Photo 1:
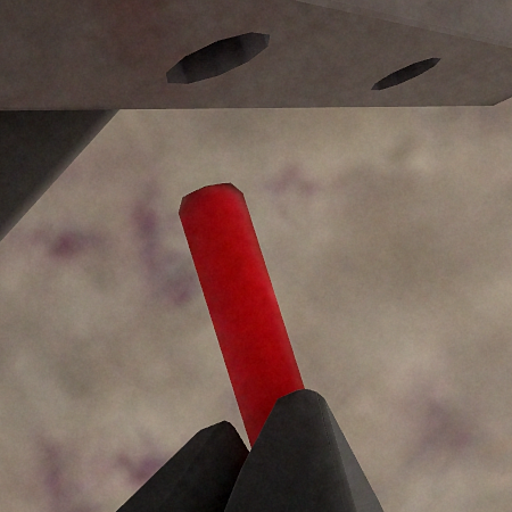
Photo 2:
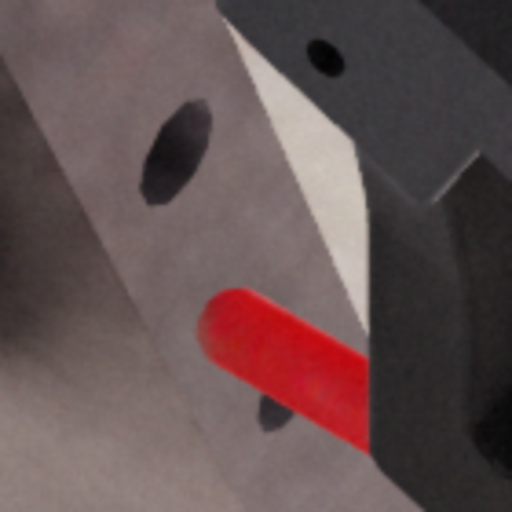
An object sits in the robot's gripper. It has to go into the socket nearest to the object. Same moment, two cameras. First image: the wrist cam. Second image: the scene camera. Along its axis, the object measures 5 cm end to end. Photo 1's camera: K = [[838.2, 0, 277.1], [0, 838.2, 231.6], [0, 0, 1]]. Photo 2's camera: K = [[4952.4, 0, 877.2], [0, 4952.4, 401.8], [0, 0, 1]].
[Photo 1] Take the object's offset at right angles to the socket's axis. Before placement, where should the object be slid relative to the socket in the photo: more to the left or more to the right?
It should be slid more to the right.
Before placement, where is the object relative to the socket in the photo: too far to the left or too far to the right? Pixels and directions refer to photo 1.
It's too far to the left.
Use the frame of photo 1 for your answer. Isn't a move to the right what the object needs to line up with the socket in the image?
Yes
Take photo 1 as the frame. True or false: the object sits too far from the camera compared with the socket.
True
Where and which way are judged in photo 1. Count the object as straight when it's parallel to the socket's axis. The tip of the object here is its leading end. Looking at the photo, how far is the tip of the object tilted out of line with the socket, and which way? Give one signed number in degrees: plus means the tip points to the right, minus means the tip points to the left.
4°
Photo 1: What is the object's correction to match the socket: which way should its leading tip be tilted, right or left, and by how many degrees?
Left, 4 degrees
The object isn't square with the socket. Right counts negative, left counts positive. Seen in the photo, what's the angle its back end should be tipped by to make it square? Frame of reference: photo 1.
-4°
